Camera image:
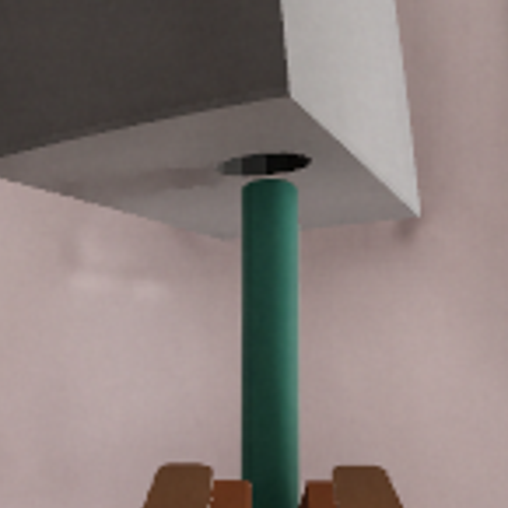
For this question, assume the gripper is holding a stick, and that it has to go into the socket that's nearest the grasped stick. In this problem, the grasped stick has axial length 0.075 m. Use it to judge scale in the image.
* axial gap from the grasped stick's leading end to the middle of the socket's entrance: 1.9 mm

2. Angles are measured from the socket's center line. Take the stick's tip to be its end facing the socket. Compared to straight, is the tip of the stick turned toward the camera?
No

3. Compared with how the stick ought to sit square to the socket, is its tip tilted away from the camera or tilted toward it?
Away from the camera
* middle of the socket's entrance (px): (263, 165)
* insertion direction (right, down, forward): [-0.08, -1.00, -0.03]
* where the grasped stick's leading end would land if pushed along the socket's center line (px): (267, 164)
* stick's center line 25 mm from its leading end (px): (269, 474)

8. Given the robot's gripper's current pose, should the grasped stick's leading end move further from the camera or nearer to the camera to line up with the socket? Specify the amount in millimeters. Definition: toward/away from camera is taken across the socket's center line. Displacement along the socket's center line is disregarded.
0.0 mm
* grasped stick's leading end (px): (269, 186)

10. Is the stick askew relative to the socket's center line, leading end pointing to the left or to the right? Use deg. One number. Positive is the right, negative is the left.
5

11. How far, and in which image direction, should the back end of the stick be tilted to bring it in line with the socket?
5° to the right
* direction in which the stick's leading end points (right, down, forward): [0.00, -1.00, 0.08]
